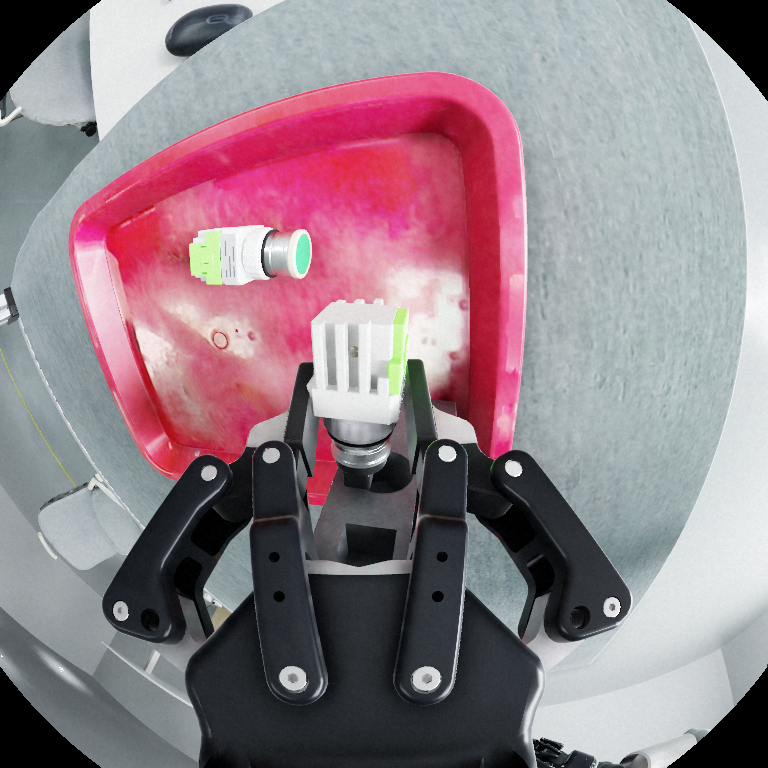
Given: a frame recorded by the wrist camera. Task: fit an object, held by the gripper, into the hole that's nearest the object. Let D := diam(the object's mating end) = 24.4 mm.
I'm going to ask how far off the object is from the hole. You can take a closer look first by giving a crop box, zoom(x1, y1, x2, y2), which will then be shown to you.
zoom(230, 240, 550, 560)
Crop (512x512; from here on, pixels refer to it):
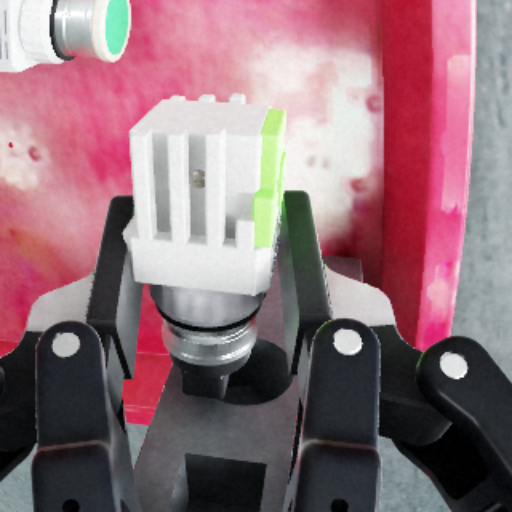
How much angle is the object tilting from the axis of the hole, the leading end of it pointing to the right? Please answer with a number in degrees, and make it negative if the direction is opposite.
0
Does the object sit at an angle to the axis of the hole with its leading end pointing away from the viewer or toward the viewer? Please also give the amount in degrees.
1 degree away
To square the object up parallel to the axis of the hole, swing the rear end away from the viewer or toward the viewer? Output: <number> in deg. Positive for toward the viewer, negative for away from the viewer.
-1
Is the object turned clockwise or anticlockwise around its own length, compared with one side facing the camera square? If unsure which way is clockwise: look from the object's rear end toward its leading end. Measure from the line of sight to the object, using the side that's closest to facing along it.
Clockwise
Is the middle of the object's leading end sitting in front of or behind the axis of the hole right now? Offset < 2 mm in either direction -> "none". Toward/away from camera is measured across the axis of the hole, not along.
In front
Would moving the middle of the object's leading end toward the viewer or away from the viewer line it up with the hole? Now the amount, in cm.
0.35 cm away
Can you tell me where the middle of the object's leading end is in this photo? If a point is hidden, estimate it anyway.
(210, 371)
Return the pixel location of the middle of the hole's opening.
(244, 368)
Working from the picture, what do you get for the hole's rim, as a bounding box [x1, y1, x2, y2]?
[194, 336, 294, 405]
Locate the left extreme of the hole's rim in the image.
(194, 368)
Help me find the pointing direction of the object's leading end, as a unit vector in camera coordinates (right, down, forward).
[-0.03, 0.87, 0.50]
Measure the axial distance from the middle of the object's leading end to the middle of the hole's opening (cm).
0.23
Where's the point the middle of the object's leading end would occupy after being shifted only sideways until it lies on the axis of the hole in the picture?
(244, 362)
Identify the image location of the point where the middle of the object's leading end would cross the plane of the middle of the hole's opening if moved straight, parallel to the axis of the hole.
(210, 377)
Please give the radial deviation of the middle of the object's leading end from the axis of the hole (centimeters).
1.01
